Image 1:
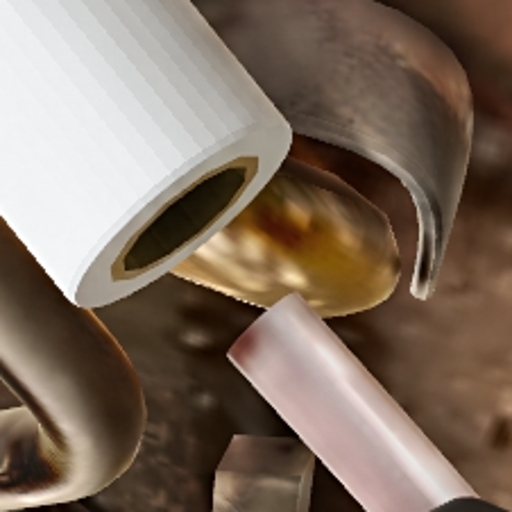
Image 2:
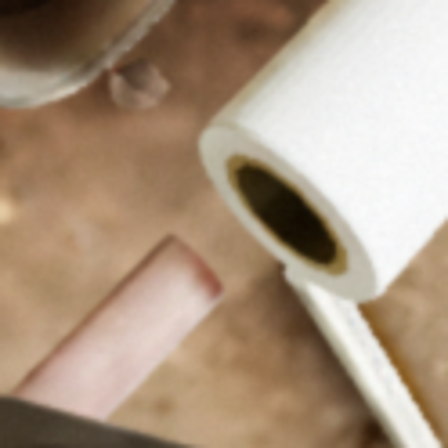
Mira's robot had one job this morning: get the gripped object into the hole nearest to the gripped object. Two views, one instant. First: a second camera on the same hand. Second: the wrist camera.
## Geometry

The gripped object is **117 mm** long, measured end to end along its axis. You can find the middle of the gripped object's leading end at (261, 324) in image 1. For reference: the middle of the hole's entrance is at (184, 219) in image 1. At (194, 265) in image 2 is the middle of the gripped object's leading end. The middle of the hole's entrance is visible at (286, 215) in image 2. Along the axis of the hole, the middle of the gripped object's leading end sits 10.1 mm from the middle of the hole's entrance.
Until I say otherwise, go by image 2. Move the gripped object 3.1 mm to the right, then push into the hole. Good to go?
Not yet. Swing the gripped object's tail end 3° toward the viewer, pivoting on its leading end. Then make that move, and push it straight in.

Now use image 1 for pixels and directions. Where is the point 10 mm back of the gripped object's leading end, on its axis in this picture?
(341, 413)

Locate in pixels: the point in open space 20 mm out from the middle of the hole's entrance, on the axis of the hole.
(337, 410)

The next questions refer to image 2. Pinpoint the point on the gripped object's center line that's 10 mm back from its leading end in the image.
(120, 340)

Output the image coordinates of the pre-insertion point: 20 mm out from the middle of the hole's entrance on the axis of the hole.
(147, 365)

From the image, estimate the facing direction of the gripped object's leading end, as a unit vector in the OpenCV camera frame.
[0.71, -0.60, 0.37]

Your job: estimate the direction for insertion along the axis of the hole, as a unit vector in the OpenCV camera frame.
[0.68, -0.59, 0.43]

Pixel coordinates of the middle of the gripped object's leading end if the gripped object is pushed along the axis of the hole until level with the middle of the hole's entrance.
(263, 192)

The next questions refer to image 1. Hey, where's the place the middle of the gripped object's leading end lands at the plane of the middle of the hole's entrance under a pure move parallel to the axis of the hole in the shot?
(186, 230)

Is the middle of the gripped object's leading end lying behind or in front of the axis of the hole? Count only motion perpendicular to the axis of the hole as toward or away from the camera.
Behind

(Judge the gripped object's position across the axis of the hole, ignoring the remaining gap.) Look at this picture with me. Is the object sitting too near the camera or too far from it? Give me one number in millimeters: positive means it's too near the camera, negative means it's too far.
-3.1 mm
